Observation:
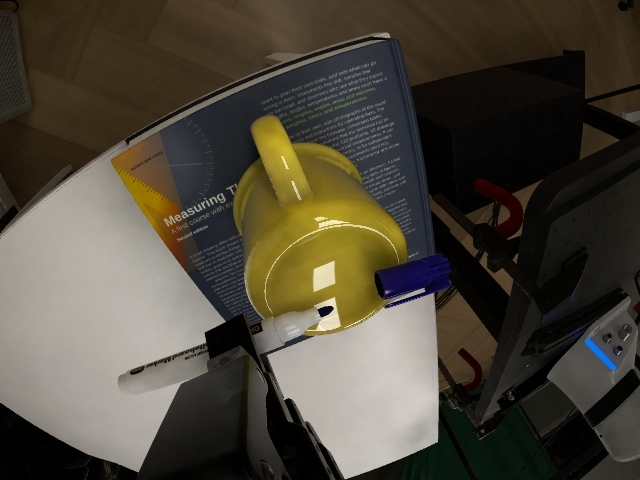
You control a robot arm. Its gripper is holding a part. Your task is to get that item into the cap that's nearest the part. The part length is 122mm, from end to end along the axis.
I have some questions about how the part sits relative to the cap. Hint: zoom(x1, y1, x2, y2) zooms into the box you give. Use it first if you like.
zoom(280, 190, 460, 370)
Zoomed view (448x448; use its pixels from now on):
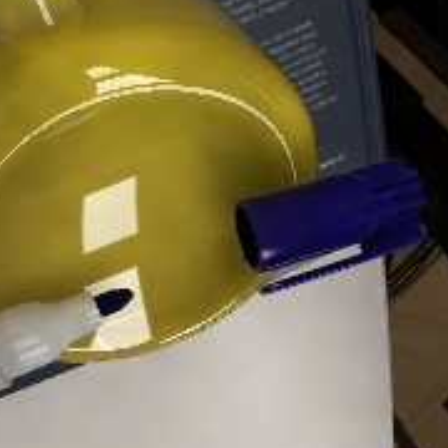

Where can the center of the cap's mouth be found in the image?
[247, 237]

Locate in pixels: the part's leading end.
[133, 292]

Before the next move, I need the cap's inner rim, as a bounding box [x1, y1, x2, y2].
[235, 205, 259, 268]

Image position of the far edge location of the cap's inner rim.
[239, 240]

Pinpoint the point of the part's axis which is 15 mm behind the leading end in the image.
[61, 323]

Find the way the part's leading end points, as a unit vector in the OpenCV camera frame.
[0.92, -0.38, 0.10]

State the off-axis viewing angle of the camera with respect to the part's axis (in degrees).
87

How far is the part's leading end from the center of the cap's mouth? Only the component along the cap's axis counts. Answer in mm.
25 mm

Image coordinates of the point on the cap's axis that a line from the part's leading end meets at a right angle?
[125, 269]

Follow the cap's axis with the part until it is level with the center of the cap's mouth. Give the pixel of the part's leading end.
[257, 258]

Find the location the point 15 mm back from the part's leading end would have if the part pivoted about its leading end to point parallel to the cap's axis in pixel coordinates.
[57, 311]

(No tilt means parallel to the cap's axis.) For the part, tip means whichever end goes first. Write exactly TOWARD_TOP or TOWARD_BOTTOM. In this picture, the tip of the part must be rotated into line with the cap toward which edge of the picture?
TOWARD_BOTTOM

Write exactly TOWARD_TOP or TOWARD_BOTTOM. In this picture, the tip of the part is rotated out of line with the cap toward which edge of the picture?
TOWARD_TOP

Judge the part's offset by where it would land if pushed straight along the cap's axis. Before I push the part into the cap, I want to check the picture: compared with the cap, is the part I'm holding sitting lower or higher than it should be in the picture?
lower

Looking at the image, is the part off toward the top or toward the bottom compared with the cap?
It's off toward the bottom of the image.

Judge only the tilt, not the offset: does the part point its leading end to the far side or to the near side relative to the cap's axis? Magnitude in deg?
3° to the near side
